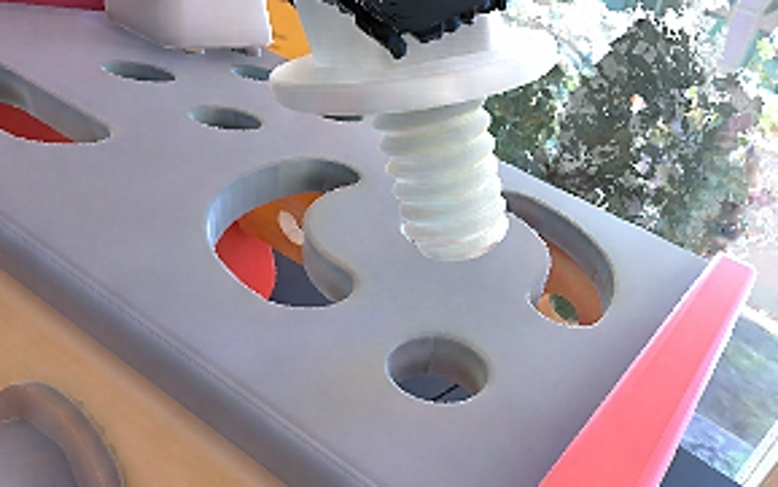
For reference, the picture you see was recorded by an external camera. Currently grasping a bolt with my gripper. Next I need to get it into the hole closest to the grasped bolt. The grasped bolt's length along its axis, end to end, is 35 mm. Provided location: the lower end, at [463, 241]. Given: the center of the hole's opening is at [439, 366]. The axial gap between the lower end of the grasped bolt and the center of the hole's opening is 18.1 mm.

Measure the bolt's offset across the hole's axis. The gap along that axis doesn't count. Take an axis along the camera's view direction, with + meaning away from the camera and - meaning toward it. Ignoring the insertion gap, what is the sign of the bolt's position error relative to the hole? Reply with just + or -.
+
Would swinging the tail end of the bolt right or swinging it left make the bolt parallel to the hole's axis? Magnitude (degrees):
Right, 22°
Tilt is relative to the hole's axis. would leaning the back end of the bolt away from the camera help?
yes
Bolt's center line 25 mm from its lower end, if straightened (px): [500, 65]
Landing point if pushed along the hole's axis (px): [443, 336]
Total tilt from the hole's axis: 22°
